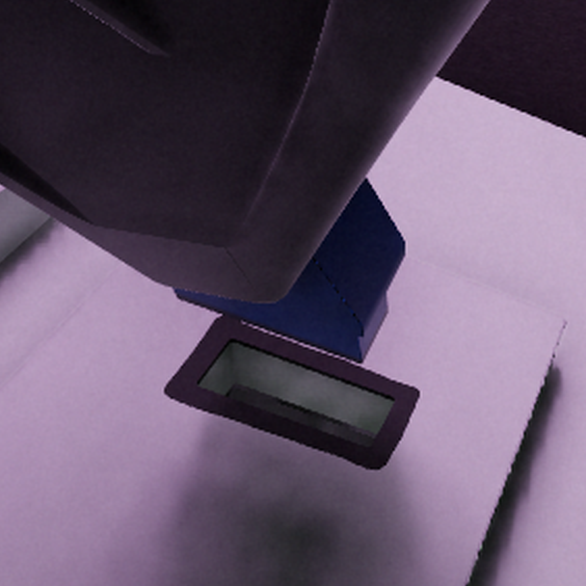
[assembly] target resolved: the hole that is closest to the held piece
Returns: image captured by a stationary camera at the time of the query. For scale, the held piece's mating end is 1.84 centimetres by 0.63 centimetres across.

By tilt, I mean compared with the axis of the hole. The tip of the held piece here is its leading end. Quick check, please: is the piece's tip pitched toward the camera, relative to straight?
No
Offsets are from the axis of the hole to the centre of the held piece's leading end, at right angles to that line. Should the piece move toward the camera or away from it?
toward
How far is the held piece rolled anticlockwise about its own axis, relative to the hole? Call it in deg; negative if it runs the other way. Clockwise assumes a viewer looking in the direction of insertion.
0
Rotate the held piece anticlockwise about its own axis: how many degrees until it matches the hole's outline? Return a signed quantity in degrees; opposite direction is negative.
0
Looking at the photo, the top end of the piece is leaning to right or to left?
left
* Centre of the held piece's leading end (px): x=285, y=305
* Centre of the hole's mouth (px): x=299, y=391
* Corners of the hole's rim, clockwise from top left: x=230, y=336, x=397, y=397, x=370, y=449, x=193, y=385
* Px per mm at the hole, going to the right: 9.8
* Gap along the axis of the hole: 13.4 mm
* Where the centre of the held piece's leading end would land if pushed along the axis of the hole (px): x=285, y=384
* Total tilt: 14°
